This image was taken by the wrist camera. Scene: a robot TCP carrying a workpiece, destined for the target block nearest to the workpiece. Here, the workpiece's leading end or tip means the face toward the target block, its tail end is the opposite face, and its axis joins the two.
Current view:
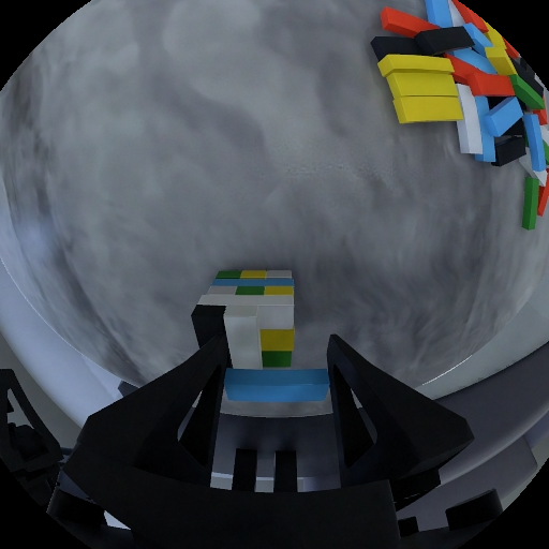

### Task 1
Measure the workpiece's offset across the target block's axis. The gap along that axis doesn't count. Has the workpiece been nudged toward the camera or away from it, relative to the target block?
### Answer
Away from it
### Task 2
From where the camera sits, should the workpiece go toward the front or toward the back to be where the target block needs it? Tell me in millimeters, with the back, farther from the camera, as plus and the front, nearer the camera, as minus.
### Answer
-8.1 mm
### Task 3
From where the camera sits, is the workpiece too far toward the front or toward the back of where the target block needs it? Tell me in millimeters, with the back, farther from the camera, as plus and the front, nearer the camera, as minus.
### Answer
+8.1 mm
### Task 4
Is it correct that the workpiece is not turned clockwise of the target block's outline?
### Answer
No
